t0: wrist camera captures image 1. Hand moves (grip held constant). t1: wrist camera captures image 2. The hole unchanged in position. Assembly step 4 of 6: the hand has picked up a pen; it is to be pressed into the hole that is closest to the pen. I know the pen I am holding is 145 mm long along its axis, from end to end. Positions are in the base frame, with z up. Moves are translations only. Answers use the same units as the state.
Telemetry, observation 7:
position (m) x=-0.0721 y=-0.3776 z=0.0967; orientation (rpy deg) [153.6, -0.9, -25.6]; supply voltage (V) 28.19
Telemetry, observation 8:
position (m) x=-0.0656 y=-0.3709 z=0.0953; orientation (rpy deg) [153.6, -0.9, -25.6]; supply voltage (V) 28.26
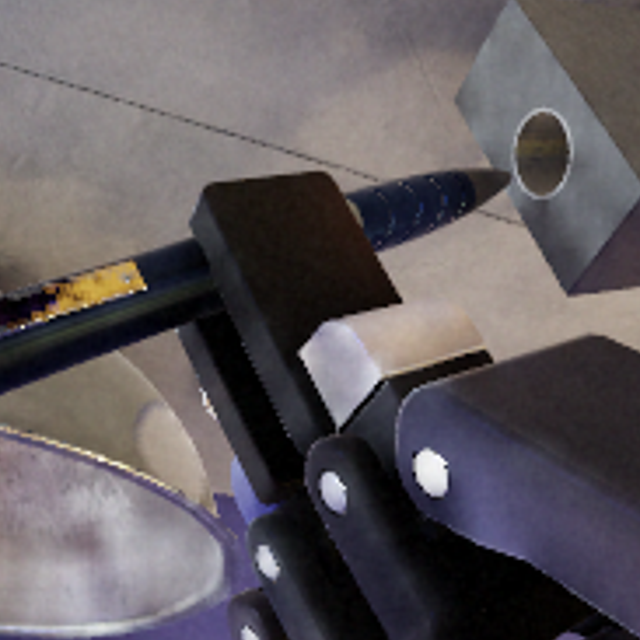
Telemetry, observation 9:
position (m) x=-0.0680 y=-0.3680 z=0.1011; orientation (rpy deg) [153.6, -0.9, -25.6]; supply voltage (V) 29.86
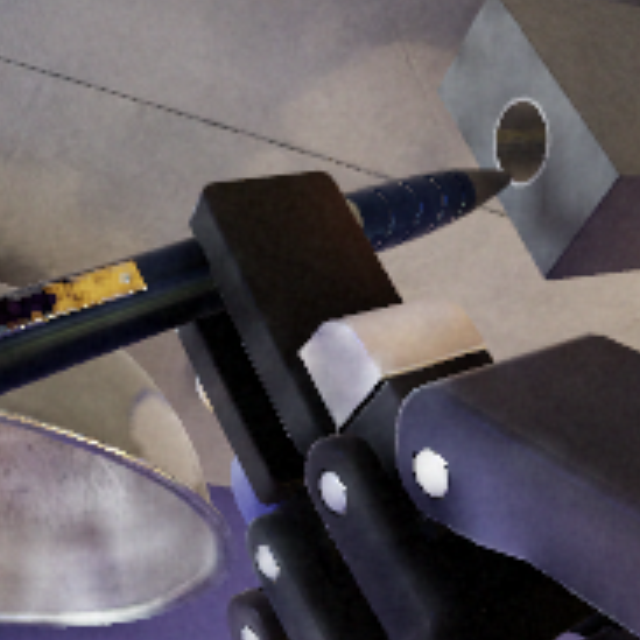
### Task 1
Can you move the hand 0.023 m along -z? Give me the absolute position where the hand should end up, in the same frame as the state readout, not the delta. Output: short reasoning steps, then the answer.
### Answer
Now at x=-0.0680 y=-0.3680 z=0.1011
Move by x=0.0000 y=0.0000 z=-0.0230
x: -0.0680 + 0.0000 = -0.0680
y: -0.3680 + 0.0000 = -0.3680
z: 0.1011 - 0.0230 = 0.0781
=> x=-0.0680 y=-0.3680 z=0.0781
